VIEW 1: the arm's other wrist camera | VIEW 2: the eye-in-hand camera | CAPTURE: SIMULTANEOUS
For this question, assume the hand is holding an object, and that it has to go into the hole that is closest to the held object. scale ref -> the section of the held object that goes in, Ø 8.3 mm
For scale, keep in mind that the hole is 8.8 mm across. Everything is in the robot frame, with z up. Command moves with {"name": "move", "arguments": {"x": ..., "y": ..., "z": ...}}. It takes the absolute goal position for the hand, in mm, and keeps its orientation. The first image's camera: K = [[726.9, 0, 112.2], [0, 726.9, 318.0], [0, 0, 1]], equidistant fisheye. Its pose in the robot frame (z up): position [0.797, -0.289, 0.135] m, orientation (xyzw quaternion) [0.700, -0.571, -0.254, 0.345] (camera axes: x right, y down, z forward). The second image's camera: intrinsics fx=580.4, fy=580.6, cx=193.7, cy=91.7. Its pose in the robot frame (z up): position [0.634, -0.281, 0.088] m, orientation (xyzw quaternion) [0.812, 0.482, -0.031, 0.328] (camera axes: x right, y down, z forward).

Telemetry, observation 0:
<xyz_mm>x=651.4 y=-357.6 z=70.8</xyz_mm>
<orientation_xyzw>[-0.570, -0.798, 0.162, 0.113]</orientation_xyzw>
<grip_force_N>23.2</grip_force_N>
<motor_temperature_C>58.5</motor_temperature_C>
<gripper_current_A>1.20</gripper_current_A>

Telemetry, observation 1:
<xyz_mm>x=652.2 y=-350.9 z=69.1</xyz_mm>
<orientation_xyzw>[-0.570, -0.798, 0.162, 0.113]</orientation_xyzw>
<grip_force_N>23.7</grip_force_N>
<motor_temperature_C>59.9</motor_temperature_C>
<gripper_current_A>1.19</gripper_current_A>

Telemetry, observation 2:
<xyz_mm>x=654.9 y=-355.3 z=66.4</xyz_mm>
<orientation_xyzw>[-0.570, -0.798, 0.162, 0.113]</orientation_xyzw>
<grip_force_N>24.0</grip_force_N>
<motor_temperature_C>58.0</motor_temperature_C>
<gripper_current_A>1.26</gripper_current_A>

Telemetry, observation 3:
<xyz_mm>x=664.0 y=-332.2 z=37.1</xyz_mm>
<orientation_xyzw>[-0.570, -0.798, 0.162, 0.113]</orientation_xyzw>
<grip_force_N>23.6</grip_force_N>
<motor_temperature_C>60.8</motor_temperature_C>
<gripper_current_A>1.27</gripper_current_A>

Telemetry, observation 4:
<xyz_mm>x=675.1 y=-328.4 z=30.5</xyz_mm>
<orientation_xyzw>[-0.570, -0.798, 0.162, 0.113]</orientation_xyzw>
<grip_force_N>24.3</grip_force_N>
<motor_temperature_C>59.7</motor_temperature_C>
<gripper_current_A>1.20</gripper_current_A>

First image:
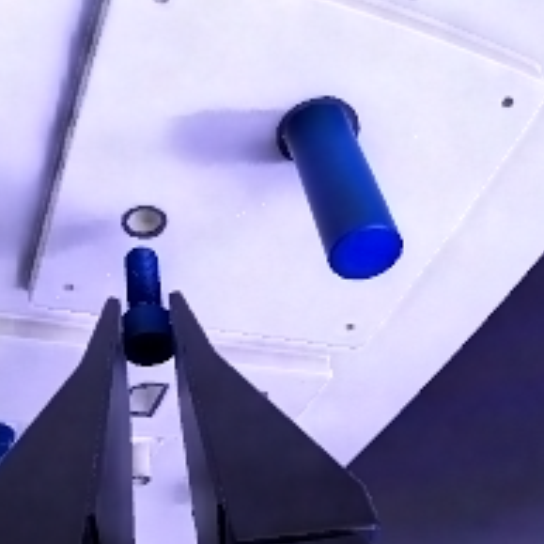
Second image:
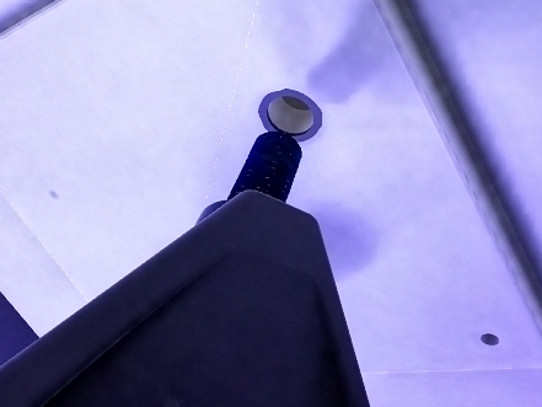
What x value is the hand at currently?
675.1 mm
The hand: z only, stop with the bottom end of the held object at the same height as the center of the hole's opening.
{"name": "move", "arguments": {"x": 675.1, "y": -328.4, "z": 18.2}}
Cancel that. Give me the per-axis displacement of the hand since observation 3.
x=11.1 y=3.8 z=-6.6
